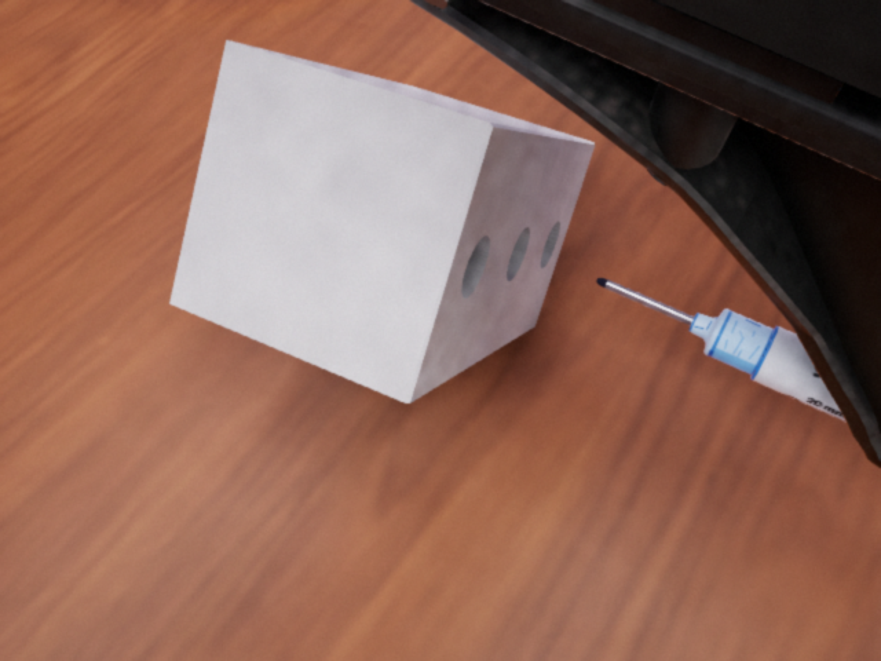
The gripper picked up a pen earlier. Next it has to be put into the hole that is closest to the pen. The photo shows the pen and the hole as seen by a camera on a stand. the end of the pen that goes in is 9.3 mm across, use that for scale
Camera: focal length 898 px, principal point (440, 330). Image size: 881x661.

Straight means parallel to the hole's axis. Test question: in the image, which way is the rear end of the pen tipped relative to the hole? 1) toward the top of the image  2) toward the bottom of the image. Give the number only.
2
